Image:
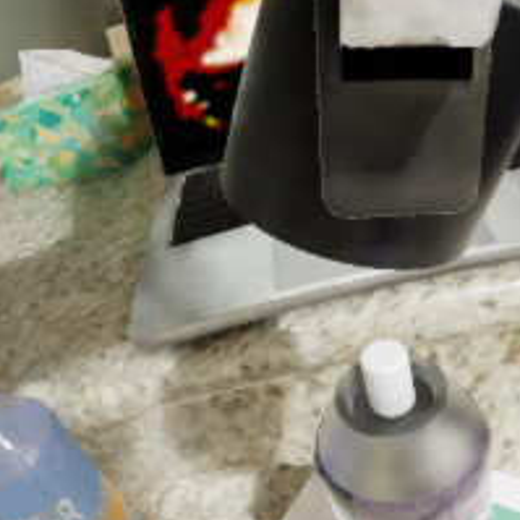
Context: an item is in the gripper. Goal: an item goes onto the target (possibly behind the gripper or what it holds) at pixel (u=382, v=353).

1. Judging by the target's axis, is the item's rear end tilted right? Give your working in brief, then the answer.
Lower end at (350, 195)
10 mm back along its center line: (365, 150)
If it were straight, that would be at (342, 150)
The difference has a component of 22.7 px right
At about 5.36 px/mm, that's 22.7 / 5.36 = 4.2 mm
Its rear end leans asin(4.2 / 10) = 25° that way, so its lower end points left
Answer: Yes
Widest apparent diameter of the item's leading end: 259 px
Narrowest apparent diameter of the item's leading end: 115 px
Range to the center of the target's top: 14.7 cm
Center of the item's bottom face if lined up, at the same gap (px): (351, 194)
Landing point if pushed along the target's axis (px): (382, 354)
